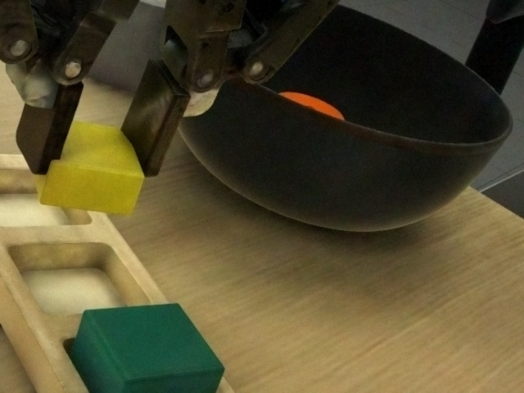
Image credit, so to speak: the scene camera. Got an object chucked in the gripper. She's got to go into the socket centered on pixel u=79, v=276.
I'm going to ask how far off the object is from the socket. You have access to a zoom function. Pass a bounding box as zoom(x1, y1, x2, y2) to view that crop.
zoom(0, 90, 280, 370)
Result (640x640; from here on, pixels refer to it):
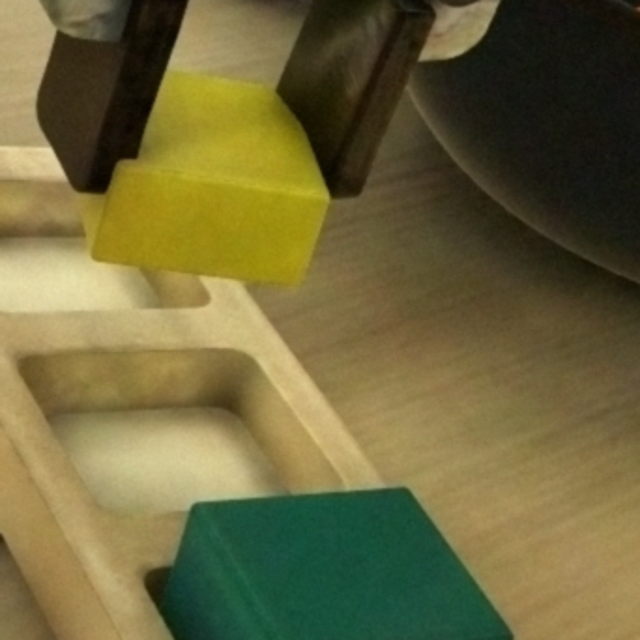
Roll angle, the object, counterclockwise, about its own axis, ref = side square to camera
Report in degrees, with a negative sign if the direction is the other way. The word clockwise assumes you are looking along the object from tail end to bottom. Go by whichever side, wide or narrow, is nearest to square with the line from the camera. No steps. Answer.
17
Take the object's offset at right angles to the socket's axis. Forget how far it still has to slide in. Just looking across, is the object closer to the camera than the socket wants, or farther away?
farther away
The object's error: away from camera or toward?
Away from the camera.
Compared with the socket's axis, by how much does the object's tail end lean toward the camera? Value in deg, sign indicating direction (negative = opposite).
1
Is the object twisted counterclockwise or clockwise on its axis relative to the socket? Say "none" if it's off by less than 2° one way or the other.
Clockwise
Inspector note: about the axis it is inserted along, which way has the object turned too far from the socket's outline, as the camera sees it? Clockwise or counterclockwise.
clockwise
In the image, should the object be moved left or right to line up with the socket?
Right
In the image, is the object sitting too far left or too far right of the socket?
Left
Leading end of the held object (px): (180, 219)
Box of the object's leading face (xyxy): [64, 148, 301, 291]
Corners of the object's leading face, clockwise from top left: (64, 148), (262, 179), (301, 291), (89, 264)
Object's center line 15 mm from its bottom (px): (206, 134)
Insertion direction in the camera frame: [-0.31, 0.84, 0.44]
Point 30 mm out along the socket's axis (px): (230, 256)
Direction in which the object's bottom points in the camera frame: [-0.34, 0.83, 0.45]
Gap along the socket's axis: 24 mm
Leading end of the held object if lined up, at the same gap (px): (219, 293)
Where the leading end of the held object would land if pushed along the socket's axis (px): (144, 347)
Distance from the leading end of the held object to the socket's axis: 20 mm
